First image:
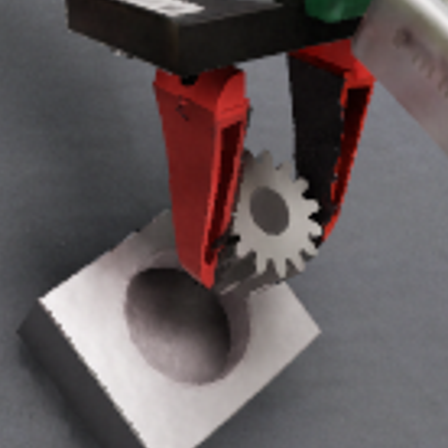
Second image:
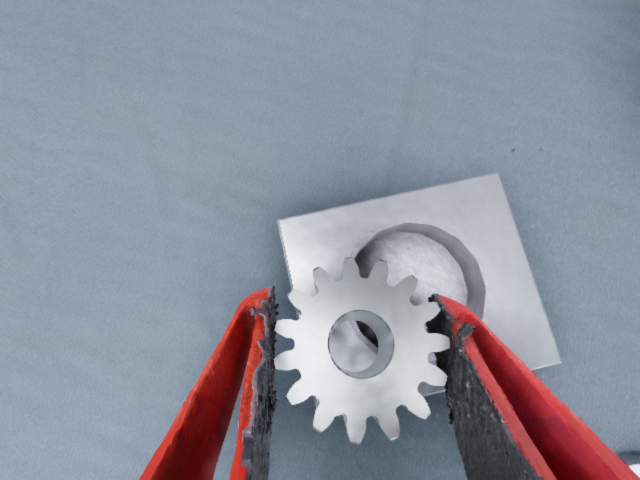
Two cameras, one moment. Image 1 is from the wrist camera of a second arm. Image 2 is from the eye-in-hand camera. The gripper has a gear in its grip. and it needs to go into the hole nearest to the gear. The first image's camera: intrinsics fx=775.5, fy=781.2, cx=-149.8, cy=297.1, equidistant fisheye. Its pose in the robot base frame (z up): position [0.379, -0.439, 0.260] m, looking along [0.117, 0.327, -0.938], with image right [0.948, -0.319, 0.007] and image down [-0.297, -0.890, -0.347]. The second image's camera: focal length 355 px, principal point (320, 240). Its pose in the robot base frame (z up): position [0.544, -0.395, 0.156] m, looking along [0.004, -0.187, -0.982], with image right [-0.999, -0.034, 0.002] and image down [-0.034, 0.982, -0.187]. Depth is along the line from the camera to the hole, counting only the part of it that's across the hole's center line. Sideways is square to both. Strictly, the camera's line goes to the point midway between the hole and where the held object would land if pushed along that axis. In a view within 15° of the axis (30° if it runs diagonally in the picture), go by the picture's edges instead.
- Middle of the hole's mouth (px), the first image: (189, 315)
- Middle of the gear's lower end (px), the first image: (230, 236)
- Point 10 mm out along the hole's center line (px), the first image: (201, 305)
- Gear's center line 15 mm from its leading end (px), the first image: (252, 222)
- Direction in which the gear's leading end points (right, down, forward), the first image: [-0.07, 0.25, 0.97]
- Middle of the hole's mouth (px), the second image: (416, 290)
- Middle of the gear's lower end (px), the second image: (353, 345)
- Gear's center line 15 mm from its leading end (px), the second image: (357, 344)
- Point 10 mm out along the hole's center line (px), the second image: (424, 288)
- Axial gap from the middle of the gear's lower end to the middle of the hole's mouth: 10 mm
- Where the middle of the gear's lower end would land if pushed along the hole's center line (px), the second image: (350, 342)
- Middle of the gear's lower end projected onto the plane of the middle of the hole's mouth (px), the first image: (217, 249)
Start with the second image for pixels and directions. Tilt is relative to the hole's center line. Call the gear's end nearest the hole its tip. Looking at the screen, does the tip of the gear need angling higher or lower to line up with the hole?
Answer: Higher
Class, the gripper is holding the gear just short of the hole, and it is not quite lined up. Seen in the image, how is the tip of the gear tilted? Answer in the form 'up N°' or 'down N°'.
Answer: down 7°
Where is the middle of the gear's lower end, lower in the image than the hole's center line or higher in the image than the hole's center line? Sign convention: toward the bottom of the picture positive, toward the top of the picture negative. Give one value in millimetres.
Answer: 17
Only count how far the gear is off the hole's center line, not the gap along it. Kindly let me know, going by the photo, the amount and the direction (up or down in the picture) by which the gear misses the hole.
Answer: Down, 17 mm
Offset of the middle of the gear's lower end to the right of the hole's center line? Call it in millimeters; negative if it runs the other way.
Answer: -23
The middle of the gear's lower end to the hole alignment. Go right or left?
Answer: Right
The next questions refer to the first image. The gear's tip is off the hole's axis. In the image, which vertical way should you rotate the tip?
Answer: Down
